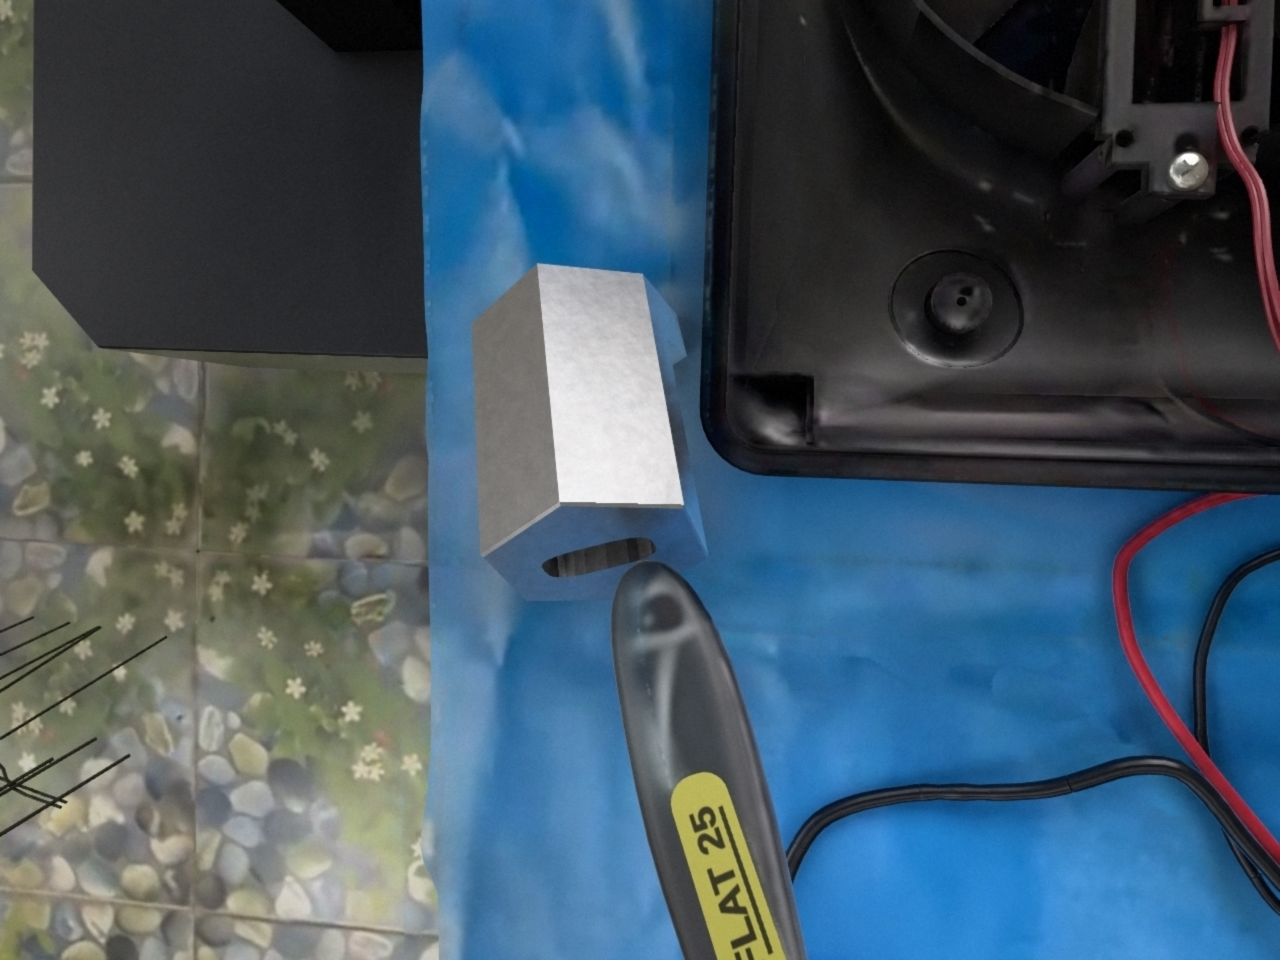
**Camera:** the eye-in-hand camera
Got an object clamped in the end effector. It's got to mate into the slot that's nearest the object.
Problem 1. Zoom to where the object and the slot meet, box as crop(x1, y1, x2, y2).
crop(340, 370, 930, 960)
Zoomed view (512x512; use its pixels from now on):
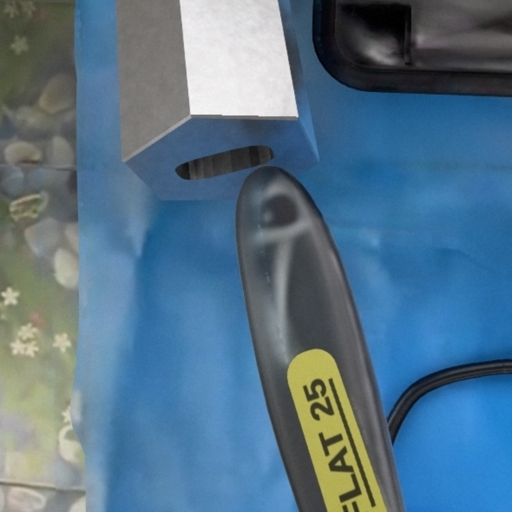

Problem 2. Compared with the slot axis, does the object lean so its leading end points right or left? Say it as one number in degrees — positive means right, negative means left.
-6

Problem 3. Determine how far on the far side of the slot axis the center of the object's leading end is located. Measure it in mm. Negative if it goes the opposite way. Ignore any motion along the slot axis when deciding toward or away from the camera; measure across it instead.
-2.5

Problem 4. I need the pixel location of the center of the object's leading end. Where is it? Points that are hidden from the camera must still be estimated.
(262, 167)

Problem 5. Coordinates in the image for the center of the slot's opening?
(224, 163)

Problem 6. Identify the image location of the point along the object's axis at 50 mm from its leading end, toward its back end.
(327, 415)

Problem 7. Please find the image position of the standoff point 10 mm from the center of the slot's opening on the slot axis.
(229, 206)

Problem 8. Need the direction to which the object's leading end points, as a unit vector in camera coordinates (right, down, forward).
[-0.23, -0.82, 0.52]

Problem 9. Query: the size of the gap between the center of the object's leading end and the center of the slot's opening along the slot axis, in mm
3.5 mm

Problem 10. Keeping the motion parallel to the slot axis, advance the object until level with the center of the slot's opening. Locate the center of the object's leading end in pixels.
(260, 153)
